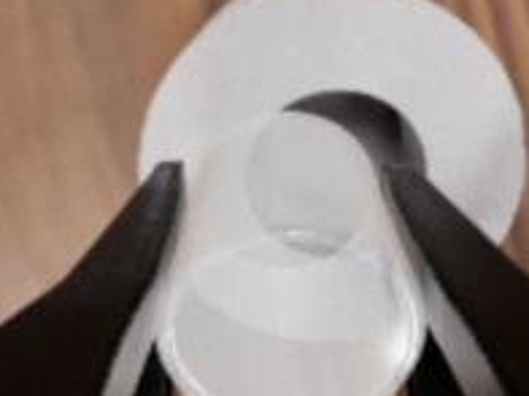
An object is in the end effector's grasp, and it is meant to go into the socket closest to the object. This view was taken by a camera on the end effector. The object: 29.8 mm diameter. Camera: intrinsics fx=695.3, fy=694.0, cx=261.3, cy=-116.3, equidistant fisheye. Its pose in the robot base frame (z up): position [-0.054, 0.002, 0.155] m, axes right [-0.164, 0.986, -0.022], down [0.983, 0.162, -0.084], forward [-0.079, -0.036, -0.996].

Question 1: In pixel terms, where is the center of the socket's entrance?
(336,177)

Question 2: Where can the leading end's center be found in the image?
(285,195)

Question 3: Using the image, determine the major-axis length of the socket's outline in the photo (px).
183 px

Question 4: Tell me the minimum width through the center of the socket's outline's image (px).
166 px

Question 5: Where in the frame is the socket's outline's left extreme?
(245,189)

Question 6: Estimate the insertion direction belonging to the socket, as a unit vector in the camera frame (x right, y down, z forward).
[0.02, 0.08, 1.00]

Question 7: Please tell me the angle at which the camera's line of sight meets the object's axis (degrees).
24 degrees

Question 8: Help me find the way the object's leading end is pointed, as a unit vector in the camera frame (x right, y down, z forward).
[0.02, 0.03, 1.00]

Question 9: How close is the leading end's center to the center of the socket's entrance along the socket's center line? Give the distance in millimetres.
4 mm

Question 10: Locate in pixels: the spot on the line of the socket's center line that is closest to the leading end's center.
(338,184)

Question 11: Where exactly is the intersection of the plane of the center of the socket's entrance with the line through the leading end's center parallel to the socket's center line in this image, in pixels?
(285,187)

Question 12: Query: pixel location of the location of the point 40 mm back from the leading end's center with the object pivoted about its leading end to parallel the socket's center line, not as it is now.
(288,319)

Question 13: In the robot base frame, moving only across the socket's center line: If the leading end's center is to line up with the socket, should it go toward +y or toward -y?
+y

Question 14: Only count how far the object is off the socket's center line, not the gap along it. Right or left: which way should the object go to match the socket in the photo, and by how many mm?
Right, 9 mm

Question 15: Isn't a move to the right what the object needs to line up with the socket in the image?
Yes

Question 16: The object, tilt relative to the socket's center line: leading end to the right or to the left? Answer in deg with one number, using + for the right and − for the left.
0

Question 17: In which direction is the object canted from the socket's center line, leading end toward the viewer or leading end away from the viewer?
toward

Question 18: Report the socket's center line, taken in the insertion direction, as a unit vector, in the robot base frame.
[0.00, 0.00, -1.00]

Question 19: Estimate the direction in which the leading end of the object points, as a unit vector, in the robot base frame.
[-0.05, -0.02, -1.00]

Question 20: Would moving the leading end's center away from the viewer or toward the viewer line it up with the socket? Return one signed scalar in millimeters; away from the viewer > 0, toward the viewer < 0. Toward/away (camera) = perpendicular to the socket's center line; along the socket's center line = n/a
-1

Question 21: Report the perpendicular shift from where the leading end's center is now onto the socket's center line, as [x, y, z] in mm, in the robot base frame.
[-3.1, 8.2, 0.0]
